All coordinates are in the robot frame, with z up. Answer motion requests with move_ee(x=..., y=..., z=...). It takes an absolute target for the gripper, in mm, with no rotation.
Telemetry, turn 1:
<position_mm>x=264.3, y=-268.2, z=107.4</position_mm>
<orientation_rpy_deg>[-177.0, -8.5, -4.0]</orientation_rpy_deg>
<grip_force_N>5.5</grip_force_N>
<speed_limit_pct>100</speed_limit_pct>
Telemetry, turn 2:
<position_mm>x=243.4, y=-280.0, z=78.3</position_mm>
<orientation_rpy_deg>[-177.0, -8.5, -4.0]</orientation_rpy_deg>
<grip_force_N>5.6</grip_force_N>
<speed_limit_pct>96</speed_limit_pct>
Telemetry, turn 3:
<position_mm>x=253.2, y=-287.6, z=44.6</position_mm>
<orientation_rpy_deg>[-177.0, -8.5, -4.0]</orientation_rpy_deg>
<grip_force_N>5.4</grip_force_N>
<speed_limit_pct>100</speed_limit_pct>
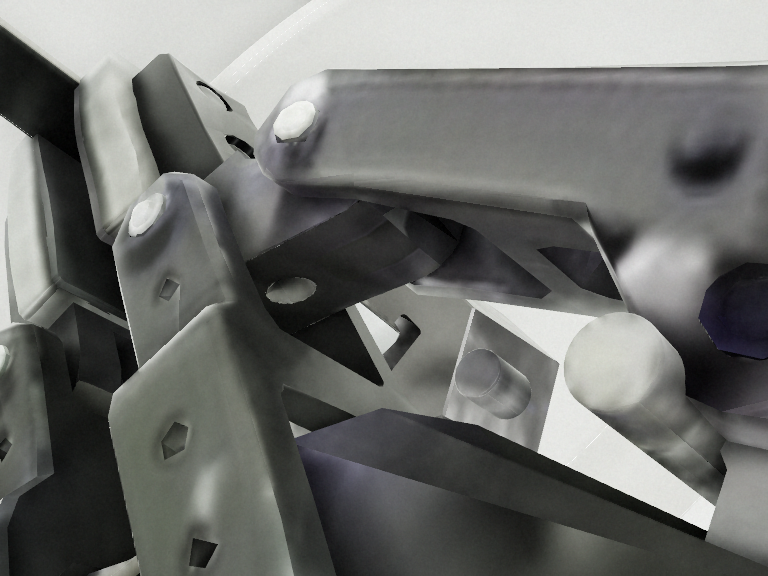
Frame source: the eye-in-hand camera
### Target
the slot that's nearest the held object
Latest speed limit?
100%
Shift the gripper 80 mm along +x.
move_ee(x=333.2, y=-287.6, z=44.6)
